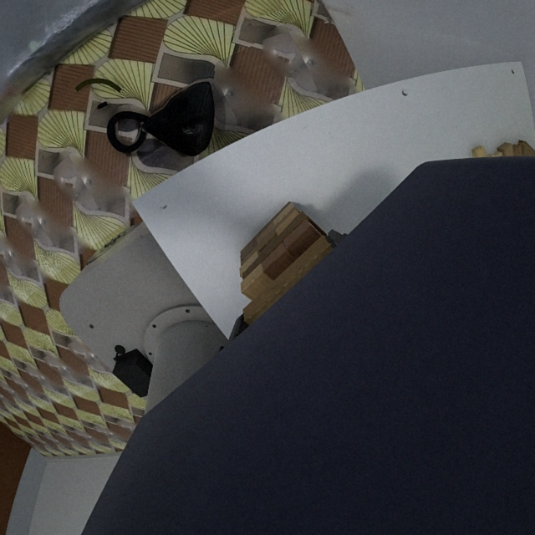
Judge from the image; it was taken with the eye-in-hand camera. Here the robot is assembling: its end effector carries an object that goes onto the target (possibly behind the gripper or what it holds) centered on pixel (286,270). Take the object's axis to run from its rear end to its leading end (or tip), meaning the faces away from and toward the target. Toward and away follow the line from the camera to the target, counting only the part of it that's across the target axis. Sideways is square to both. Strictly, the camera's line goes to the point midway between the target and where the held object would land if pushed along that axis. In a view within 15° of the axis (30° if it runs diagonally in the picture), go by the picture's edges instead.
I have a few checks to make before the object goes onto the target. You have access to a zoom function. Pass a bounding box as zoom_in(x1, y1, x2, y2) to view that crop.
zoom_in(210, 190, 360, 340)
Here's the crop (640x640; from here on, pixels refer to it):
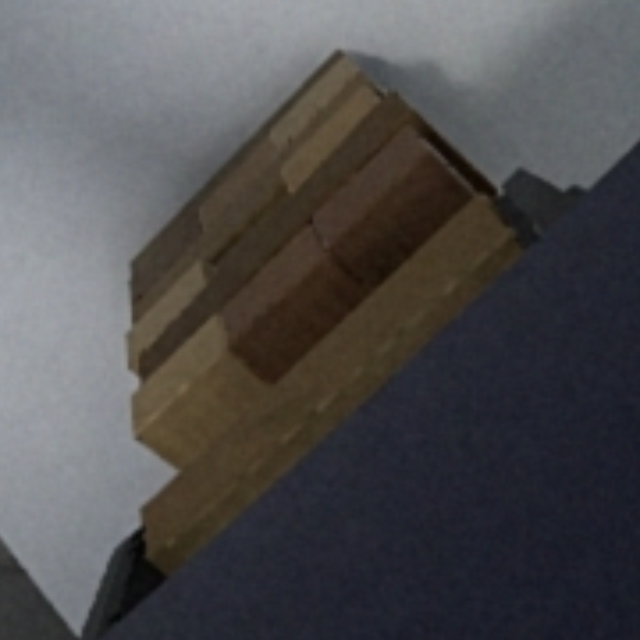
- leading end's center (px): (353, 401)
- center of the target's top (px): (326, 343)
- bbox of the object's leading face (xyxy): [136, 189, 573, 581]
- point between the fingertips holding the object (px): (346, 411)
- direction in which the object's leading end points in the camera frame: [-0.13, -0.47, 0.87]
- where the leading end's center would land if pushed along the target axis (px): (325, 333)
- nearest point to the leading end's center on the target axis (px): (353, 411)
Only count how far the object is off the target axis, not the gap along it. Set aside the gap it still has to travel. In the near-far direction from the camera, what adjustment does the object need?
Move it farther from the camera.
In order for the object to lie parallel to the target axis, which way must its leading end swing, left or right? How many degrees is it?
0 degrees
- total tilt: 1 degree
